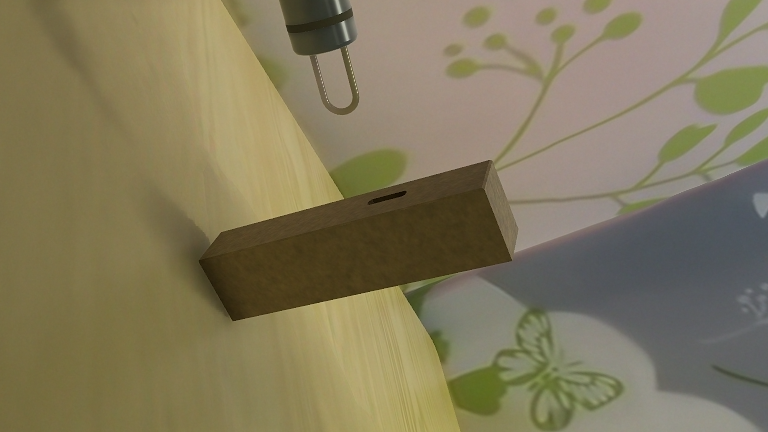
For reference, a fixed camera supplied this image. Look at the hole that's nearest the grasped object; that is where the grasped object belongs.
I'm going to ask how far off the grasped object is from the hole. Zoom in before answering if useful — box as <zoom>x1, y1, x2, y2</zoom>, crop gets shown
<zoom>230, 0, 480, 250</zoom>
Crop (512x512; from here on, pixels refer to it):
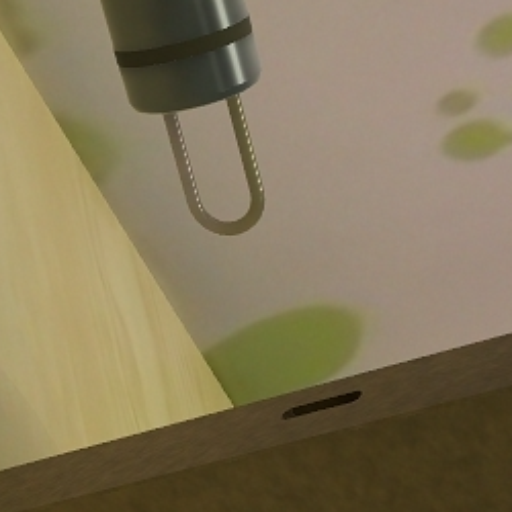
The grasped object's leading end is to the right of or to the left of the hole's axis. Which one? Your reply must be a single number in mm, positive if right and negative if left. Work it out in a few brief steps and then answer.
Leading end at (235, 235), hole at (321, 405)
Gap along the axis ≈ 29.9 mm
Pushed straight in, it lands at (314, 411)
Its miss has a component of 8.6 px left
Scale that way ≈ 6.62 px/mm
Offset = 8.6 / 6.62 = 1.3 mm
Answer: -1.3
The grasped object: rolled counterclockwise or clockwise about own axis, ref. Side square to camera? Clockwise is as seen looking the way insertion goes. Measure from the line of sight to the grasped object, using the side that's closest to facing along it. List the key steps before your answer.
Across its leading end, its midline runs from (210, 238) to (260, 231)
Square to the camera, that would run from (208, 242) to (261, 228)
So it's rolled about 22° clockwise
Answer: clockwise
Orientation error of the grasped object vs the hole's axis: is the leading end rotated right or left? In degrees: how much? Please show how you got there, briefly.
Leading end at (235, 235)
20 mm back along its center line: (199, 100)
If it were straight, that would be at (177, 107)
The difference has a component of 22.6 px right
At about 7.19 px/mm, that's 22.6 / 7.19 = 3.1 mm
Its rear end leans asin(3.1 / 20) = 9° that way, so its leading end points left
Answer: 9 deg left
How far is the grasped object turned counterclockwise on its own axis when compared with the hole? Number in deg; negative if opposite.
0
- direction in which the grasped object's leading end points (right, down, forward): [0.23, 0.89, 0.39]
